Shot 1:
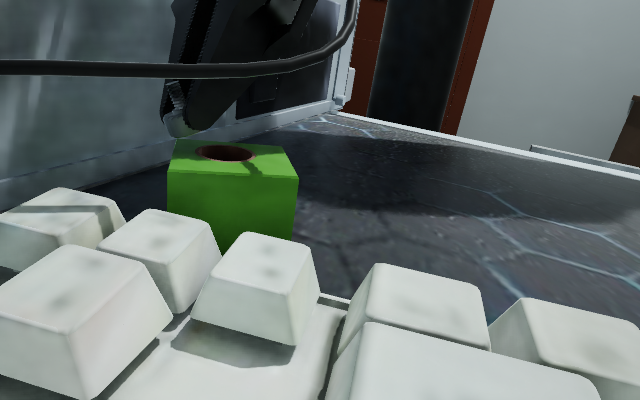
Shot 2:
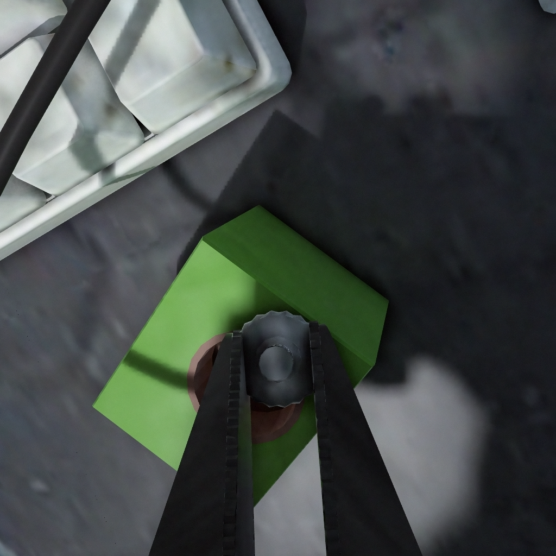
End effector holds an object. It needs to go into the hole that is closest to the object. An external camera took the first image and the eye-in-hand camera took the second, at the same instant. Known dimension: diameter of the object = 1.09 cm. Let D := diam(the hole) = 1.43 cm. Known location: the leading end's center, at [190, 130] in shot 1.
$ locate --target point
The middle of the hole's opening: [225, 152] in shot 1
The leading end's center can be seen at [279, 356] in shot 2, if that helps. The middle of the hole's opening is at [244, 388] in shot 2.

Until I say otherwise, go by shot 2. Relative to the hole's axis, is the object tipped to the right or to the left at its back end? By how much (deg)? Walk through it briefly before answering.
Leading end at [279, 356]
10 mm back along its center line: [276, 361]
If it were straight, that would be at [258, 390]
The difference has a component of 17.2 px to the right
At about 9.18 px/mm, that's 17.2 / 9.18 = 1.9 mm
Its back end leans asin(1.9 / 10) = 11° that way, so its leading end points to the left
Answer: 11 deg right

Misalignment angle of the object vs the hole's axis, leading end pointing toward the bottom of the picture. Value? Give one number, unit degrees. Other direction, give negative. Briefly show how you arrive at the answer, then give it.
Leading end at [279, 356]
10 mm back along its center line: [276, 361]
If it were straight, that would be at [258, 390]
The difference has a component of 28.1 px toward the top of the picture
At about 8.72 px/mm, that's 28.1 / 8.72 = 3.2 mm
Its back end leans asin(3.2 / 10) = 19° that way, so its leading end points toward the bottom of the picture
Answer: 19

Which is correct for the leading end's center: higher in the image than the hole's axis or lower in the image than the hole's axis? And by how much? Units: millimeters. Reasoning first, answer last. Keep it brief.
Leading end at [279, 356], hole at [244, 388]
Gap along the axis ≈ 5.3 mm
Pushed straight in, it lands at [288, 341]
Its miss has a component of 51.5 px toward the top of the picture
Scale that way ≈ 7.06 px/mm
Offset = 51.5 / 7.06 = 7.3 mm
Answer: 7.3 mm higher
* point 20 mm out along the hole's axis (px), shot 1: [230, 78]
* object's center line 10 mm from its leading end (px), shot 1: [176, 93]
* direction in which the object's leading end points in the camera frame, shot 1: [0.22, 0.85, 0.47]
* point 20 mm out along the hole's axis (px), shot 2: [191, 468]
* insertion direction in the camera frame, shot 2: [0.23, -0.25, 0.94]
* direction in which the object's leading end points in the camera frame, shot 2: [0.03, 0.07, 1.00]
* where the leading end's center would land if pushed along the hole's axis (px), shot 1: [190, 149]
